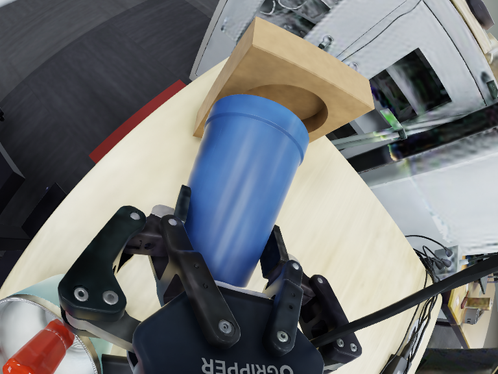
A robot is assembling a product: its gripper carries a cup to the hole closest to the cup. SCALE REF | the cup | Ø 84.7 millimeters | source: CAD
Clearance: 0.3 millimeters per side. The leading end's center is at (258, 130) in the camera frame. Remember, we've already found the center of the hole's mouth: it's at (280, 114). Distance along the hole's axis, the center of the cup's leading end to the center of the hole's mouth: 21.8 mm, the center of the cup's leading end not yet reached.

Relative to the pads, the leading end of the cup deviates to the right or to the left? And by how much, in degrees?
Right, 1°
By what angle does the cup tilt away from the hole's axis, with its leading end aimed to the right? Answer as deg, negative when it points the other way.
13
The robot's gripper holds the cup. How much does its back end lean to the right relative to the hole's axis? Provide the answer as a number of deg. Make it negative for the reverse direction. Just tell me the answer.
-13
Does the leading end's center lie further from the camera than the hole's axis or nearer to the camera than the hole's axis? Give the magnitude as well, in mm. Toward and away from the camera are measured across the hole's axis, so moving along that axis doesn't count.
Nearer, 8.0 mm
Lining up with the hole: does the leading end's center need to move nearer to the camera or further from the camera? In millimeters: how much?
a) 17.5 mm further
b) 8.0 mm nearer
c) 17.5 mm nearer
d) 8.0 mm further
d
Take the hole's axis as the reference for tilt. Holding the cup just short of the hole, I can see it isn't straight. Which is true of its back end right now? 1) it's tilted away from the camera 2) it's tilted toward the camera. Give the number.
2
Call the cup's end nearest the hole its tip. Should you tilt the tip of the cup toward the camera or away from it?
toward
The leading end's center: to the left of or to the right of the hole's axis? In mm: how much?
Left, 17.6 mm
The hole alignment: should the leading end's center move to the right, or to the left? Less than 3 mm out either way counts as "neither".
Right
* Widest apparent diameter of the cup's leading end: 103 px
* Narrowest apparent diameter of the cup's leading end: 56 px
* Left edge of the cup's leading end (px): (211, 119)
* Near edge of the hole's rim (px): (283, 84)
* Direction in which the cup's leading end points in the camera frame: [0.32, -0.89, 0.33]
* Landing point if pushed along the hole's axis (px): (260, 108)
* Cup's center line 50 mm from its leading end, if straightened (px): (253, 189)
